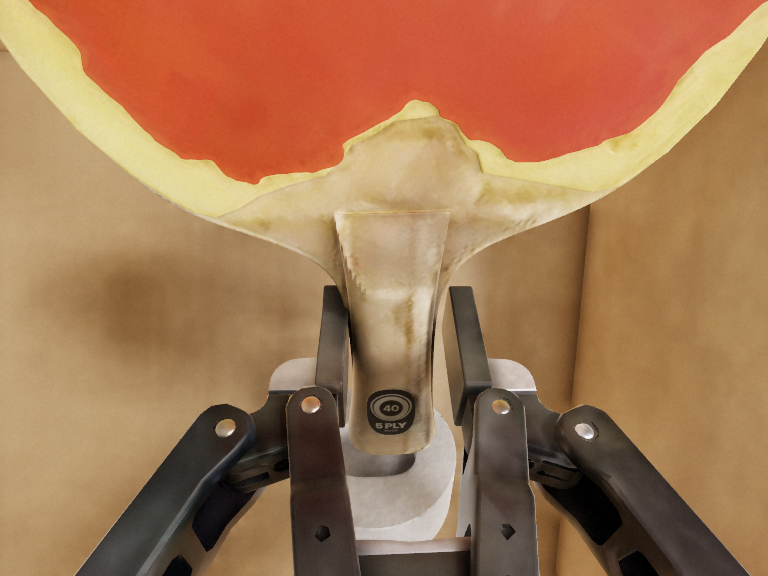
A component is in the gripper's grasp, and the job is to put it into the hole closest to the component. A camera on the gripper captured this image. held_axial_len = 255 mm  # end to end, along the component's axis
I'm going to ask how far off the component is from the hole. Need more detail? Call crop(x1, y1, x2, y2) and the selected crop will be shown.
crop(200, 140, 630, 570)
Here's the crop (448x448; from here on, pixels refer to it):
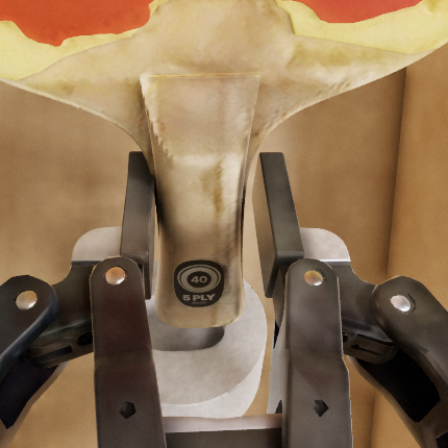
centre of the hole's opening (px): (181, 321)
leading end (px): (199, 299)
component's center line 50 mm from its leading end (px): (203, 210)
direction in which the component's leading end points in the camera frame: [-0.01, 0.73, 0.68]
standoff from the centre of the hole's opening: 14.5 mm
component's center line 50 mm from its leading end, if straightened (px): (201, 200)
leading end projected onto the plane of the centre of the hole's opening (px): (199, 322)
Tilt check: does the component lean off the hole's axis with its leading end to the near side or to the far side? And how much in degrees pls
far side, 5°
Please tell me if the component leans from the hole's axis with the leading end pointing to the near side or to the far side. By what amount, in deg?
far side, 5°
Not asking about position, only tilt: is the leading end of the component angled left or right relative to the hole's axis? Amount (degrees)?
left, 1°
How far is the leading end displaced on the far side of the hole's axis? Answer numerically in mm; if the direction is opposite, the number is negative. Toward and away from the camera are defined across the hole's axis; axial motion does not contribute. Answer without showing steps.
-0.6
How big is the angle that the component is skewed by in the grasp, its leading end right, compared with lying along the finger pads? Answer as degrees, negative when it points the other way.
0
